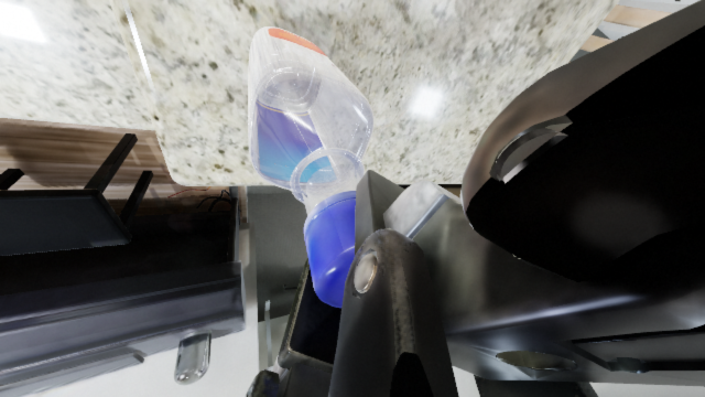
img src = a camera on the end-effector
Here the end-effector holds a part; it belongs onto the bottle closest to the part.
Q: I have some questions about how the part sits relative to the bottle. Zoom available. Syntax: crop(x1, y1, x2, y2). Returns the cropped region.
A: crop(270, 170, 400, 300)
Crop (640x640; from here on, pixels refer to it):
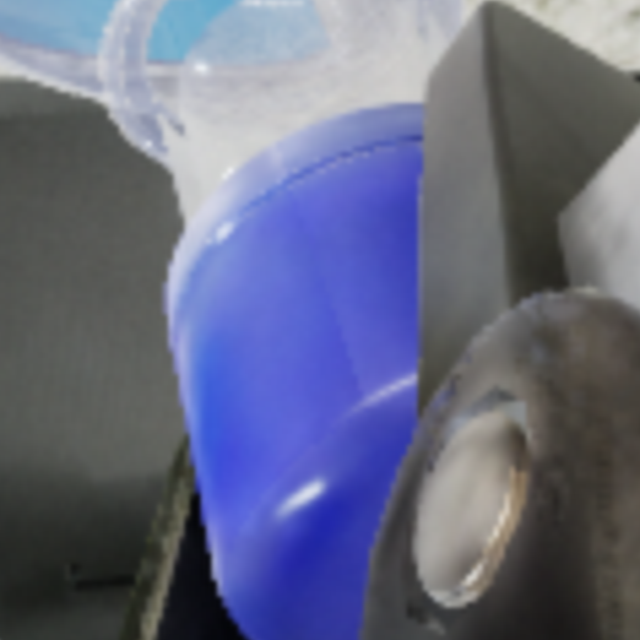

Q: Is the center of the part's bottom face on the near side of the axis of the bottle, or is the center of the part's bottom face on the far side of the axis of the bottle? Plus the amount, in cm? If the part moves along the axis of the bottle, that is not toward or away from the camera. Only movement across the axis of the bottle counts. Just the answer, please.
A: Far side, 0.03 cm

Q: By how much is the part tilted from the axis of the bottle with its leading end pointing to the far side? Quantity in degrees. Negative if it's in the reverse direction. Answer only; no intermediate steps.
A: 10.1

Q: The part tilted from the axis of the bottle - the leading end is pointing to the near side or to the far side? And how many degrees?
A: Far side, 10.1°

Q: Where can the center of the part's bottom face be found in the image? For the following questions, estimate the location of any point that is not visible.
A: [377, 273]

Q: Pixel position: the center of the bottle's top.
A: [356, 215]

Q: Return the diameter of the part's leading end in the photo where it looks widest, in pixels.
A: 419 px

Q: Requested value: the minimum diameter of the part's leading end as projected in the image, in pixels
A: 292 px

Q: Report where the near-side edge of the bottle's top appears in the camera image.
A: [315, 109]

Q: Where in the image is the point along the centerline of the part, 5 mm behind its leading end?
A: [396, 321]

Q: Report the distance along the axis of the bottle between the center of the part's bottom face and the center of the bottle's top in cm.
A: 0.54 cm

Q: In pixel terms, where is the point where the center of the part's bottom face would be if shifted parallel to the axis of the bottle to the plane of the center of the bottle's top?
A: [355, 218]
